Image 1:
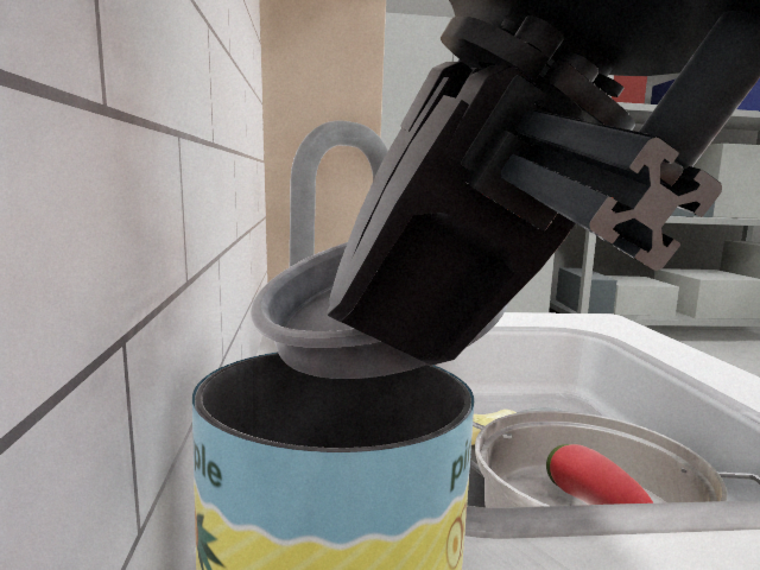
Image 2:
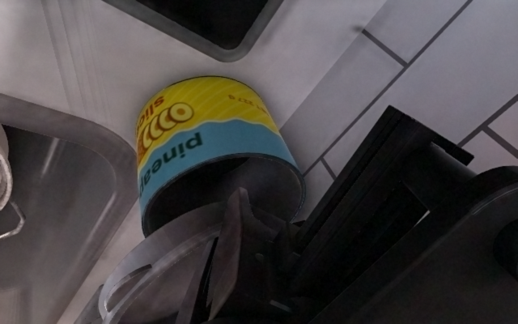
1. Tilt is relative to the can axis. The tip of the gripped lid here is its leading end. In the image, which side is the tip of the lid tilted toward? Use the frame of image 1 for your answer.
Right

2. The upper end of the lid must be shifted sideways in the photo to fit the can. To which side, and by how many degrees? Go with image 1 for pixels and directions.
Right, 16°

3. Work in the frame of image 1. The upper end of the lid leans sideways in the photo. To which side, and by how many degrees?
Left, 16°

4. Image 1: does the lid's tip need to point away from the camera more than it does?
no

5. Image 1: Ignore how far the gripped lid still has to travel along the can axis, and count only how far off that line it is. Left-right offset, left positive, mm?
-12.8 mm

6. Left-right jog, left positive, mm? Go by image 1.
12.8 mm

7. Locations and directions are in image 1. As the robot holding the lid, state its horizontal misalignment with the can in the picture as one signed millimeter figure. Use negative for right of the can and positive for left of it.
-12.8 mm

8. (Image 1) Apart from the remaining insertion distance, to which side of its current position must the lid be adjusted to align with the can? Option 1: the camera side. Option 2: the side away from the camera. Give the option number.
1

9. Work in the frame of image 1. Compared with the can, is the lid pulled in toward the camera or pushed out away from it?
Pushed out
